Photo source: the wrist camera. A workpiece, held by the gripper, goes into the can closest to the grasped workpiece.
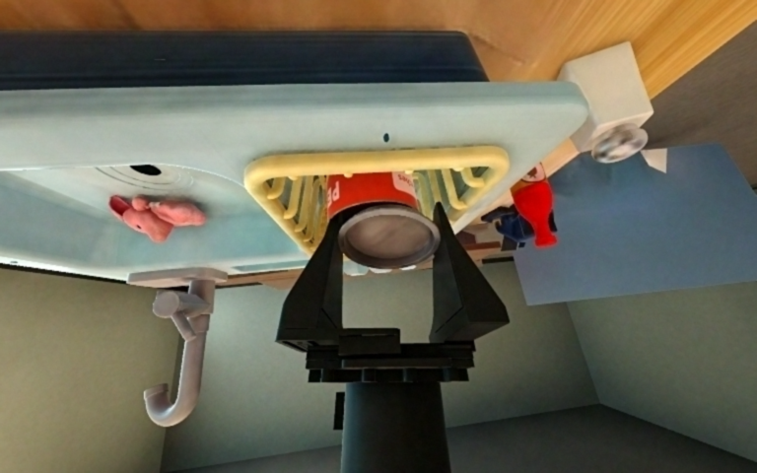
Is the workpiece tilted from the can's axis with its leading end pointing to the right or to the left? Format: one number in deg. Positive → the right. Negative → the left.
5.2

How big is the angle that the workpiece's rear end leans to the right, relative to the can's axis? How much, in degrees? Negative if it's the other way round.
-5.2

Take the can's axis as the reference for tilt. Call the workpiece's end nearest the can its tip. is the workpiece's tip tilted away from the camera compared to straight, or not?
yes

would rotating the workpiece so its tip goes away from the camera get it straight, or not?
no
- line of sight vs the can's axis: 68.3 deg
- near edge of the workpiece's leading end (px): (387, 204)
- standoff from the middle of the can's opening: 1.05 cm
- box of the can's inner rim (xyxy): [330, 201, 416, 235]
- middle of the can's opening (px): (374, 221)
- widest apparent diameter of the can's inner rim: 87 px
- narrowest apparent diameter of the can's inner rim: 33 px

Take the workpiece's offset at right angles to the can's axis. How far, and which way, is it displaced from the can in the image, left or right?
8.8 mm right
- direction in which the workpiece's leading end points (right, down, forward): [0.01, -0.80, 0.60]
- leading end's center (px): (388, 234)
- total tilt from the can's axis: 19.9 deg
